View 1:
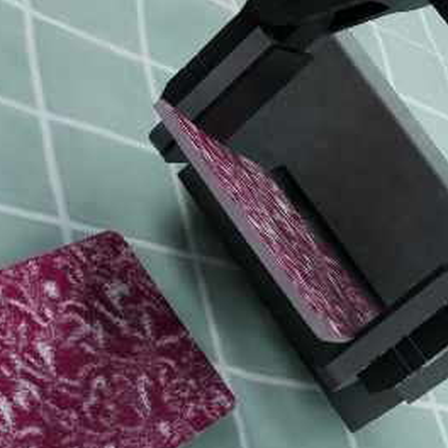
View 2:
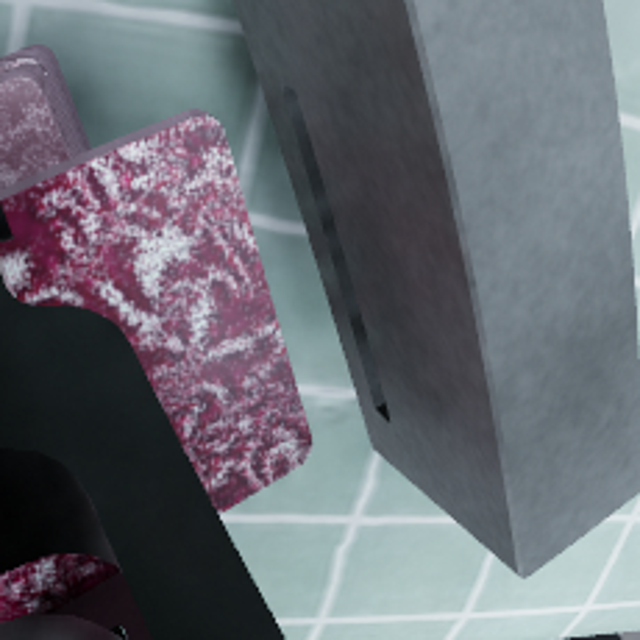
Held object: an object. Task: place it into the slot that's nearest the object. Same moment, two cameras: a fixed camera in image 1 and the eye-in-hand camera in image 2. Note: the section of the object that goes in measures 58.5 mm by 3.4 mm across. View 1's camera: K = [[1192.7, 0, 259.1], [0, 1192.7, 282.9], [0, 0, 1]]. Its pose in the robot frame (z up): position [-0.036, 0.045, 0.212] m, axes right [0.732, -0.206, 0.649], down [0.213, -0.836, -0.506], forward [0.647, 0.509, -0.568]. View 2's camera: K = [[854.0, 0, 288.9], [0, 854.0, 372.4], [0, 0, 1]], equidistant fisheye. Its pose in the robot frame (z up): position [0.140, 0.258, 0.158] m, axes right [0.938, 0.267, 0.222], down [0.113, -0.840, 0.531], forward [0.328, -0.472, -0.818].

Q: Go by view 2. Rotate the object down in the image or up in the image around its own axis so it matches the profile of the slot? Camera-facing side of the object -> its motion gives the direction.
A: Down

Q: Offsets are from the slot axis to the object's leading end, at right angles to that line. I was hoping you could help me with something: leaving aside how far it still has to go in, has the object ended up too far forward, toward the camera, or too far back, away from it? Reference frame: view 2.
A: forward

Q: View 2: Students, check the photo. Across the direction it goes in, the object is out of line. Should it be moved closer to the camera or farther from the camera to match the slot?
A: Farther

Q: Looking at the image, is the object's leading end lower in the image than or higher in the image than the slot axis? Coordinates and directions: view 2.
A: Higher

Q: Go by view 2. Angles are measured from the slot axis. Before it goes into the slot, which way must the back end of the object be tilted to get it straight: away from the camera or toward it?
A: The back end must be tilted 11° away from the camera.
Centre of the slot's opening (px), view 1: x=339, y=255
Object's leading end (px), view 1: x=323, y=251
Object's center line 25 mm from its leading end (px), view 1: x=303, y=243
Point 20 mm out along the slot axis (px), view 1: x=318, y=262
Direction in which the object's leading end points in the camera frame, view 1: [0.24, 0.05, 0.97]
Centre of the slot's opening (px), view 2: x=340, y=268
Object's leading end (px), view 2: x=269, y=291
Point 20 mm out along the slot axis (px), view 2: x=227, y=328
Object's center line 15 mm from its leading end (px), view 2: x=184, y=337
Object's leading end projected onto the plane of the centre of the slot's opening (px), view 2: x=338, y=255
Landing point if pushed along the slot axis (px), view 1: x=335, y=247
